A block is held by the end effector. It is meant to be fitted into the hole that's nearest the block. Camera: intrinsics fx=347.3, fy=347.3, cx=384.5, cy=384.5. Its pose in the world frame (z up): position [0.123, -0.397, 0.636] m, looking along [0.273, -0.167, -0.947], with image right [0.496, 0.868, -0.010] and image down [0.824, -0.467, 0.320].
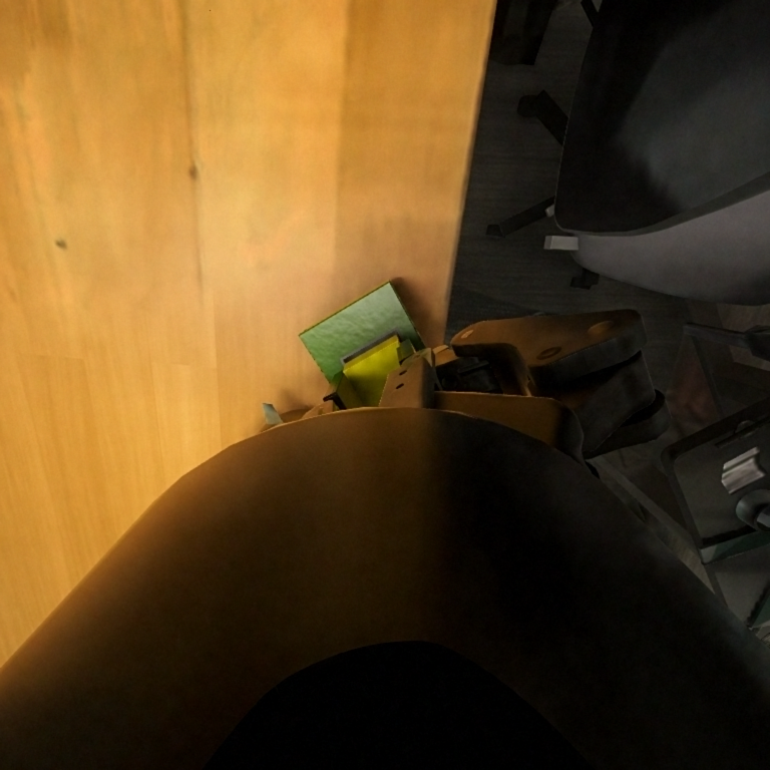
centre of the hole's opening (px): (381, 369)
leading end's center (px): (381, 371)
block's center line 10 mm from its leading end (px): (382, 378)
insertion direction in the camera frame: [0.01, -0.32, 0.95]
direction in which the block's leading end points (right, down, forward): [-0.02, -0.34, 0.94]
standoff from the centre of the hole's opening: 5.7 mm
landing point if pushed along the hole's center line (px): (382, 368)
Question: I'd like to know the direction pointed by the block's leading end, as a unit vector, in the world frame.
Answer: [-0.03, -0.02, -1.00]
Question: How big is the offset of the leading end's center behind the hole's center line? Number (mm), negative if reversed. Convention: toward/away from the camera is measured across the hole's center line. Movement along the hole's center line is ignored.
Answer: -0.6
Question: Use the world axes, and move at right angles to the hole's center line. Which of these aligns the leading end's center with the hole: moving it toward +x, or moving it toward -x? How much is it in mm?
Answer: 0.5 mm +x
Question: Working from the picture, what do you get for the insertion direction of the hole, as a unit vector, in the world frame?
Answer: [0.00, 0.00, -1.00]
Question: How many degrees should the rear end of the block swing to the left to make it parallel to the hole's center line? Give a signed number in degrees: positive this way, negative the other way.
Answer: 2
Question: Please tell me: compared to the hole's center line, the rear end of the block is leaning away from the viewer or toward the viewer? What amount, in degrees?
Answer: 1 degree away
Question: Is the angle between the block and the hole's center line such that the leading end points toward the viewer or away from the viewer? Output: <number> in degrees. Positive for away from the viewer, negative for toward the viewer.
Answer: -1
